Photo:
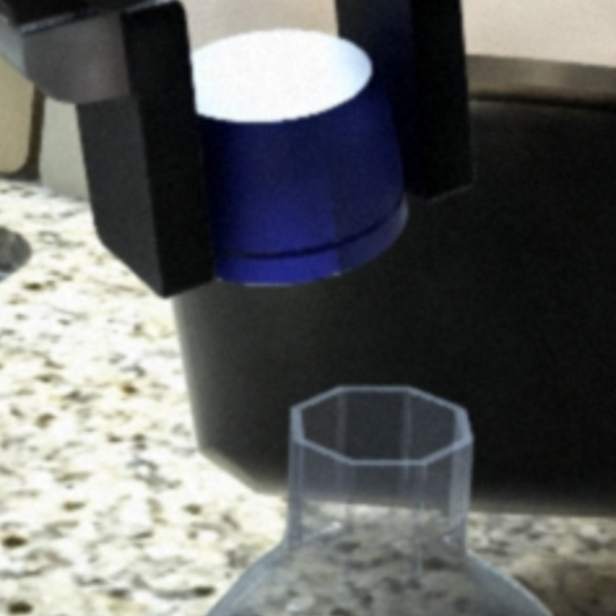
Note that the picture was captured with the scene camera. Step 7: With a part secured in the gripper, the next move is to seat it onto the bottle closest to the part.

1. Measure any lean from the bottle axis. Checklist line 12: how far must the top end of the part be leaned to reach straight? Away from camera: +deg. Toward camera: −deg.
9°
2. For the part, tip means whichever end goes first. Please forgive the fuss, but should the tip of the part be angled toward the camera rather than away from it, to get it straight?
Yes
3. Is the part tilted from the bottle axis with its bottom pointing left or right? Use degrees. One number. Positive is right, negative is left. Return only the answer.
6
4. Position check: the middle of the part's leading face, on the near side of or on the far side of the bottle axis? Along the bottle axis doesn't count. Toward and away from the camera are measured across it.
near side
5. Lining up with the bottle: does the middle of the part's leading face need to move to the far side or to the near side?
far side
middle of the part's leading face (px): (284, 225)
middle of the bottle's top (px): (380, 424)
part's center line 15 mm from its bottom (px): (275, 121)
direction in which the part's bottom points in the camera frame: [0.04, 0.85, 0.53]
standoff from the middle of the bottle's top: 31.0 mm
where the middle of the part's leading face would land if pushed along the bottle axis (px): (279, 443)
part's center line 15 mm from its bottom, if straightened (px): (287, 113)
